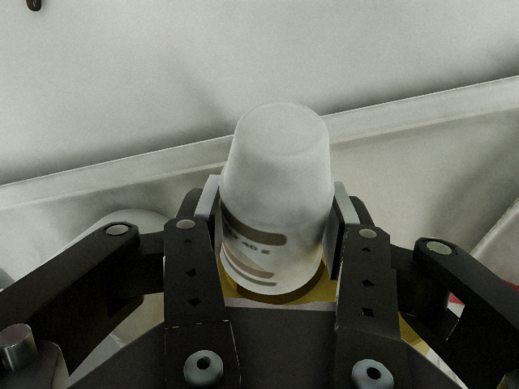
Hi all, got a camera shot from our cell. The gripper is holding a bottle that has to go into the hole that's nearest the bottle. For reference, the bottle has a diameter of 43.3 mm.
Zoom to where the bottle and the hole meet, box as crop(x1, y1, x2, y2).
crop(120, 110, 380, 370)
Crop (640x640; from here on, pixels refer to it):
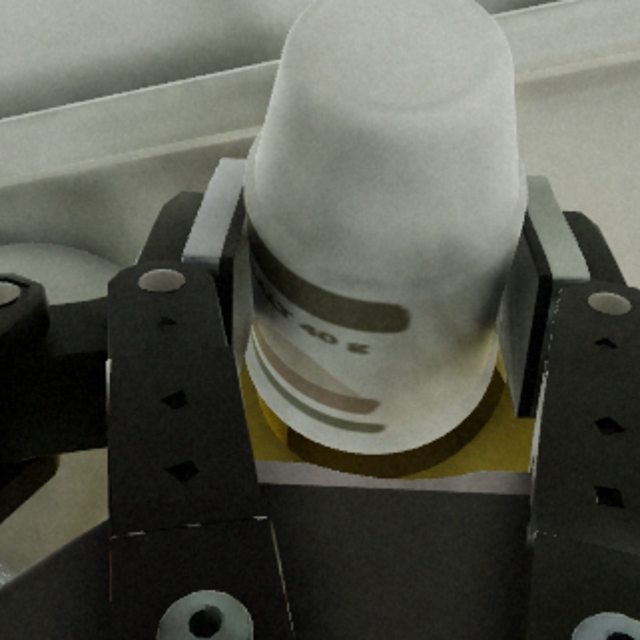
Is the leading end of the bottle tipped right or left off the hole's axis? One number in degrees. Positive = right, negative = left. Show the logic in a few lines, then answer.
Leading end at [369, 337]
50 mm back along its center line: [388, 148]
If it were straight, that would be at [312, 150]
The difference has a component of 73.0 px right
At about 7.55 px/mm, that's 73.0 / 7.55 = 9.7 mm
Its tail end leans asin(9.7 / 50) = 11° that way, so its leading end points left
Answer: -11
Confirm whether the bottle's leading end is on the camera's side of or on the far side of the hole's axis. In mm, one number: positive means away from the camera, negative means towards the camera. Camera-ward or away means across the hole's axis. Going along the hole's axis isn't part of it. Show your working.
Leading end at [369, 337], hole at [379, 357]
Gap along the axis ≈ 7.2 mm
Pushed straight in, it lands at [375, 357]
Its miss has a component of 1.3 px away from the camera
Scale that way ≈ 4.94 px/mm
Offset = 1.3 / 4.94 = 0.3 mm
Answer: 0.3
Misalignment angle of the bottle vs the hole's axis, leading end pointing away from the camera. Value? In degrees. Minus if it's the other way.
3
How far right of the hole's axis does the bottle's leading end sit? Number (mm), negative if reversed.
-0.6
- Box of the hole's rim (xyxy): [256, 252, 508, 480]
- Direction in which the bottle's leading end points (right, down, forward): [-0.03, 0.60, 0.80]
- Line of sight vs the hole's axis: 30 degrees
